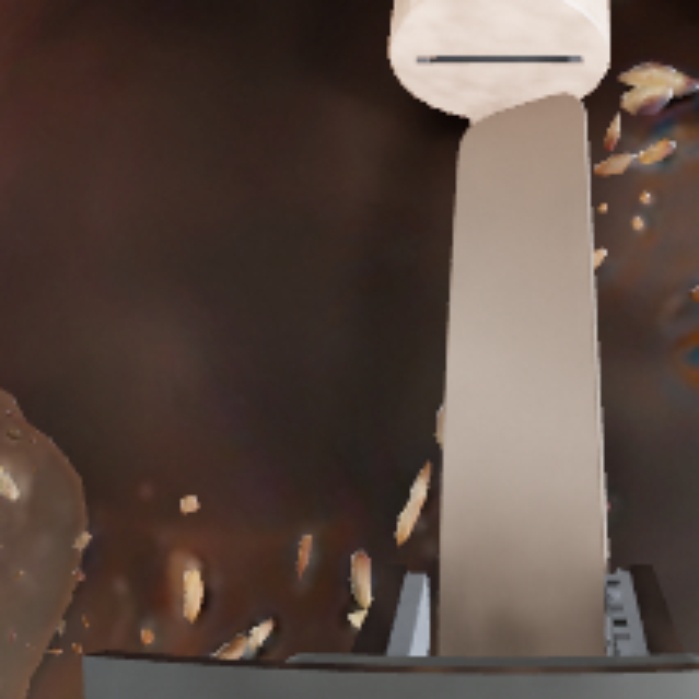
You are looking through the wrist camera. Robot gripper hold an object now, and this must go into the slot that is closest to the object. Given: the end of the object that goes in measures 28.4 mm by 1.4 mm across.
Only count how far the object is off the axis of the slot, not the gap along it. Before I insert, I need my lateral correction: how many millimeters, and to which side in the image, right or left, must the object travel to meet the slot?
4.8 mm, left
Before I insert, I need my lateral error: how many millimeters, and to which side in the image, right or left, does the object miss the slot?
4.8 mm, right
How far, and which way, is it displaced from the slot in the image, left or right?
4.8 mm right
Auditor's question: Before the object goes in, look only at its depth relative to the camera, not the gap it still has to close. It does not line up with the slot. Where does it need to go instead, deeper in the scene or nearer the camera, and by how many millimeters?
Nearer the camera, 2.6 mm
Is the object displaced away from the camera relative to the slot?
Yes
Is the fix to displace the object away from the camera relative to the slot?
No
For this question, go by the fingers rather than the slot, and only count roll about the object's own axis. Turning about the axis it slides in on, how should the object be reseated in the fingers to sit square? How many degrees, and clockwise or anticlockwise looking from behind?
26 degrees clockwise
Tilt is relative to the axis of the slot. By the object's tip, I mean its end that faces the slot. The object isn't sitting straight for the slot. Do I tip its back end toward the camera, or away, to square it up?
Away
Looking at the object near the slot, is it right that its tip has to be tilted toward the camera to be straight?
Yes
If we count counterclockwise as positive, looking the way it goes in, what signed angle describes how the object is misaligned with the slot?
26°
